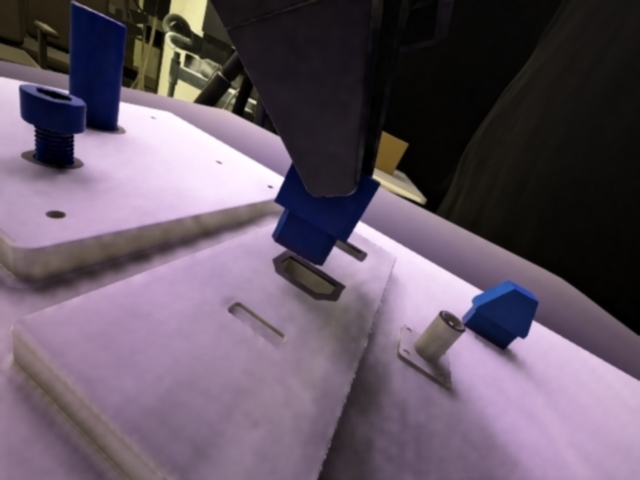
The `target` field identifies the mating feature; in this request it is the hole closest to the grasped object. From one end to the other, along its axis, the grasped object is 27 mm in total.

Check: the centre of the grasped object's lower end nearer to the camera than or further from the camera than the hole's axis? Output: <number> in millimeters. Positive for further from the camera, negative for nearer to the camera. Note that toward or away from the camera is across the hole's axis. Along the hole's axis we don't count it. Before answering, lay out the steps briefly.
Lower end at (298, 249), hole at (307, 276)
Gap along the axis ≈ 9.2 mm
Pushed straight in, it lands at (287, 274)
Its miss has a component of 6.9 px nearer to the camera
Scale that way ≈ 1.78 px/mm
Offset = 6.9 / 1.78 = 3.9 mm
Final answer: -3.9
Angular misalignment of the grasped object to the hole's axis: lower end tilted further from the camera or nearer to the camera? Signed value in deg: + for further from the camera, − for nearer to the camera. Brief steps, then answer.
Lower end at (298, 249)
10 mm back along its center line: (314, 219)
If it were straight, that would be at (312, 219)
The difference has a component of 1.0 px further from the camera
At about 1.28 px/mm, that's 1.0 / 1.28 = 0.8 mm
Its top leans asin(0.8 / 10) = 5° that way, so its lower end points nearer to the camera
Final answer: -5
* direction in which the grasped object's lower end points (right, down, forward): [-0.46, 0.83, 0.33]
